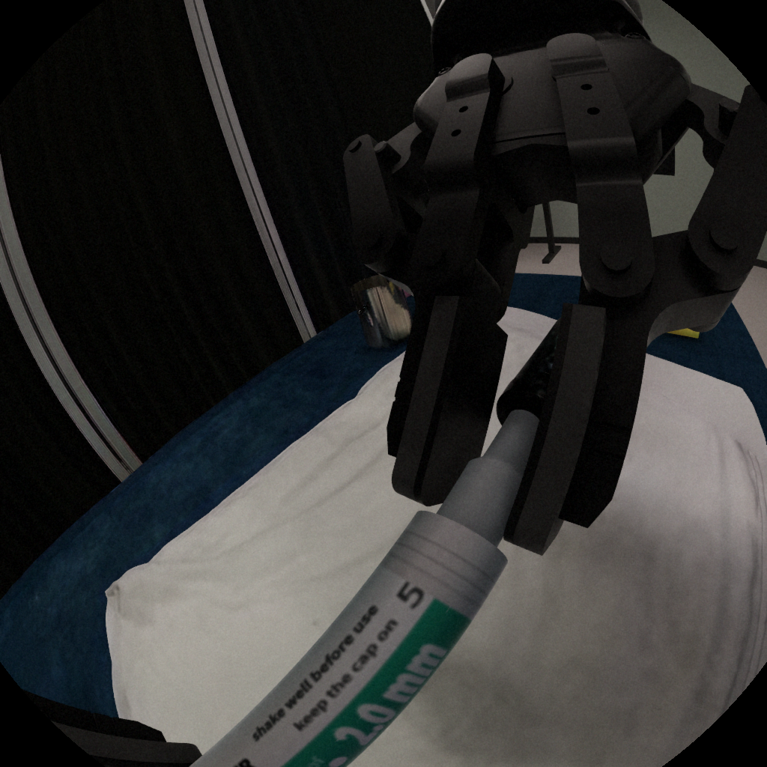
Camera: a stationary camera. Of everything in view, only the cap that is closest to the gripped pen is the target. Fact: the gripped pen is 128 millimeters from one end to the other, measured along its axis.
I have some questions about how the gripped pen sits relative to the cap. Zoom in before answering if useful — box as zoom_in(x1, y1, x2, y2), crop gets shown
zoom_in(440, 280, 680, 520)
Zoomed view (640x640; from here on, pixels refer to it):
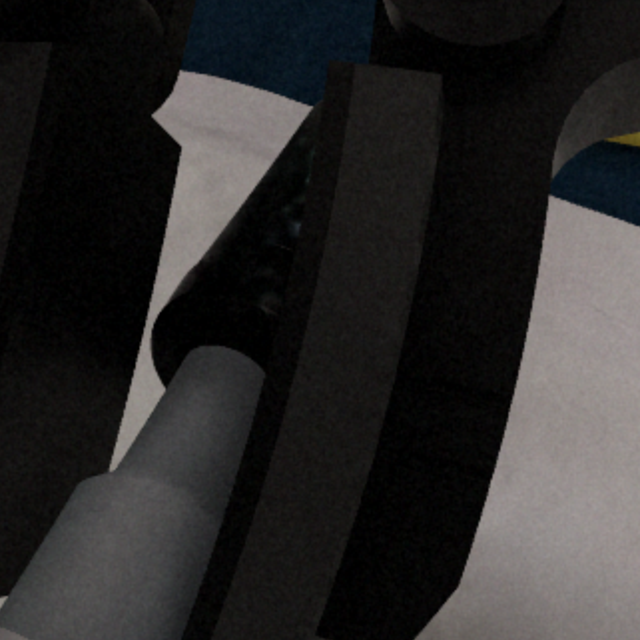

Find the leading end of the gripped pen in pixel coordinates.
(257, 313)

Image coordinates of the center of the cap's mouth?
(237, 373)

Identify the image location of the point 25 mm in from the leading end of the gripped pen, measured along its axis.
(111, 601)

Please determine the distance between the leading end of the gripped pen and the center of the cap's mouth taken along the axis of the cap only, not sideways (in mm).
1.1 mm

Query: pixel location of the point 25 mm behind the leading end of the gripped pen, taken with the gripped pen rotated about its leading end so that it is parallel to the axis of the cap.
(104, 569)

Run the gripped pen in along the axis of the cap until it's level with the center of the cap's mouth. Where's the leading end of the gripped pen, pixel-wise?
(261, 304)

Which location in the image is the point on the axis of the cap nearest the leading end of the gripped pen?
(232, 382)

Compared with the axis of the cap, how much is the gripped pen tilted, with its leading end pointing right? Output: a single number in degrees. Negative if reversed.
-3

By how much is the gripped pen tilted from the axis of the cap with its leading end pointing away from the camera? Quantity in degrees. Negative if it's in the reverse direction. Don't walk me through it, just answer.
-8

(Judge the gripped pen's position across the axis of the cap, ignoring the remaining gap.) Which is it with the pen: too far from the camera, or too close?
Too close to the camera, 7.8 mm.

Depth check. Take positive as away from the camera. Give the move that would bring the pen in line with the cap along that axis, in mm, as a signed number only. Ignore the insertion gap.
+7.8
